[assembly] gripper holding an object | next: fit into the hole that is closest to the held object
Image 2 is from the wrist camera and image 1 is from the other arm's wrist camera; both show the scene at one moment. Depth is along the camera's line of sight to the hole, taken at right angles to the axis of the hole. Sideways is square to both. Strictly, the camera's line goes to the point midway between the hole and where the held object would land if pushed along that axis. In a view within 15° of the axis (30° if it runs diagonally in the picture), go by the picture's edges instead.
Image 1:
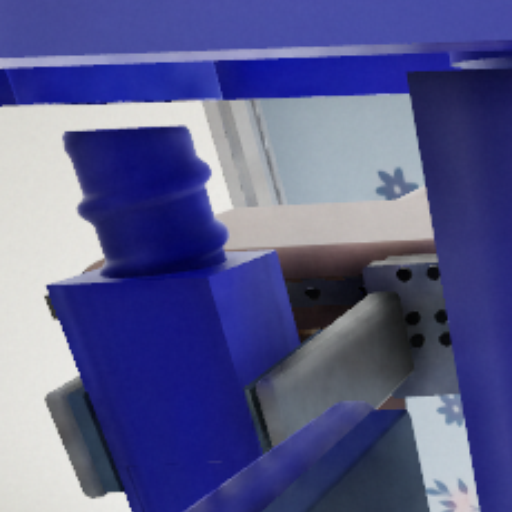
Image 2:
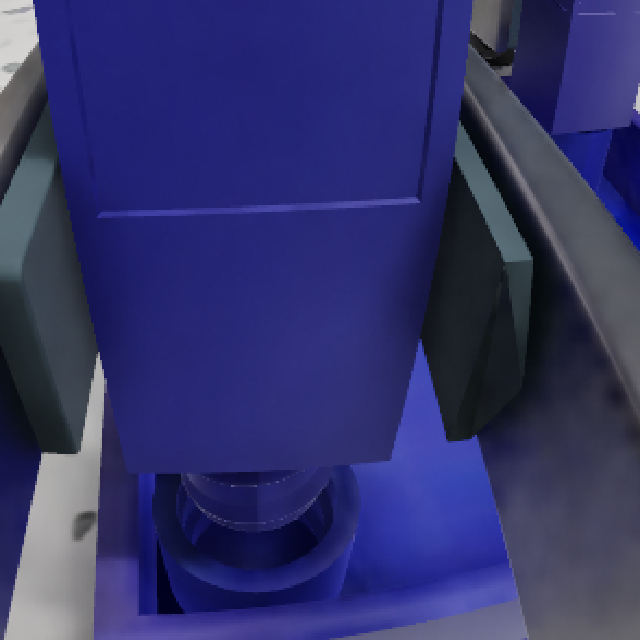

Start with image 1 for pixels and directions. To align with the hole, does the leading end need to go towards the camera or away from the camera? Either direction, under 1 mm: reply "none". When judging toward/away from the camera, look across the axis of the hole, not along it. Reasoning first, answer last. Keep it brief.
Image 1: leading end at (126, 128), hole at (125, 102)
Image 2: leading end at (253, 476), hole at (256, 499)
Let g be the gap along the axis, d the offset away from image 1's camera, and s the offset to the right in image 1
s ≈ -1.1 mm
In image 1 it looks 4.4 mm out along the axis: 1.0 g + 0.01 d = 4.4
In image 2 it looks 3.7 mm out along the axis: 0.5 g - 0.76 d - 0.41 s = 3.7
Solving: g = 4.4 mm, d = -1.4 mm
So: away
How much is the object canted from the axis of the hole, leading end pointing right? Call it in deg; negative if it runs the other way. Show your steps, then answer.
Leading end at (126, 128)
50 mm back along its center line: (206, 382)
If it were straight, that would be at (203, 383)
The difference has a component of 2.7 px right
At about 5.37 px/mm, that's 2.7 / 5.37 = 0.5 mm
Its rear end leans asin(0.5 / 50) = 1° that way, so its leading end points left
So: -1
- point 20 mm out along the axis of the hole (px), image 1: (158, 213)
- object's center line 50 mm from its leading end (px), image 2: (252, 221)
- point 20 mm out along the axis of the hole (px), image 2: (255, 428)
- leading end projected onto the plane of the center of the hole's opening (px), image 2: (254, 490)
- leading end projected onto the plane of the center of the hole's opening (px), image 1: (118, 102)
